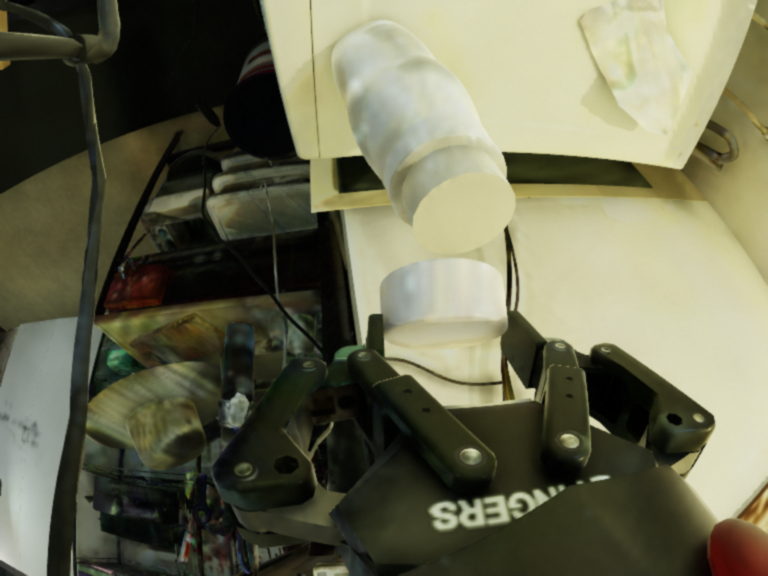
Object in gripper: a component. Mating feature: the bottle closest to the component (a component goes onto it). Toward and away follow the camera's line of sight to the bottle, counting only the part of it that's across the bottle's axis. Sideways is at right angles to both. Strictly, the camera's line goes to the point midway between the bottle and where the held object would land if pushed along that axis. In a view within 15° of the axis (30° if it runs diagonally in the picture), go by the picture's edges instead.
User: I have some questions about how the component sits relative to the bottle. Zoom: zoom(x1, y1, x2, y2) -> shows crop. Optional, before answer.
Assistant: zoom(330, 140, 600, 410)
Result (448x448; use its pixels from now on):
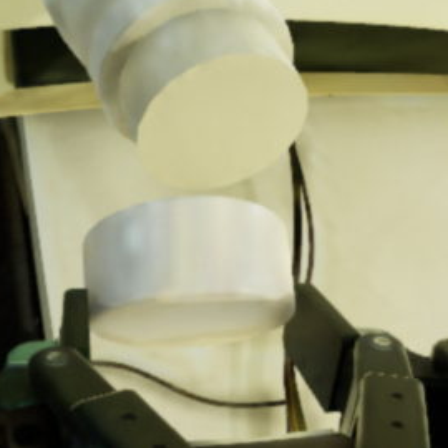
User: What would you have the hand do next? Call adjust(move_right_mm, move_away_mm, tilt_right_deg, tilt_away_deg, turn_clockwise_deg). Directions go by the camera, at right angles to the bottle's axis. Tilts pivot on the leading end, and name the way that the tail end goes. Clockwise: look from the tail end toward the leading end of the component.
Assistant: adjust(24.6, -15.2, 14, -8, 0)
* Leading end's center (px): (184, 240)
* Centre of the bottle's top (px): (226, 128)
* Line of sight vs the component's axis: 67°
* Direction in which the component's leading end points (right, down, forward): [-0.01, -0.92, 0.39]
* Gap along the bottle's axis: 22 mm
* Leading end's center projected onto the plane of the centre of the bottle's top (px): (166, 187)
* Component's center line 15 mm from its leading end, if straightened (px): (198, 282)
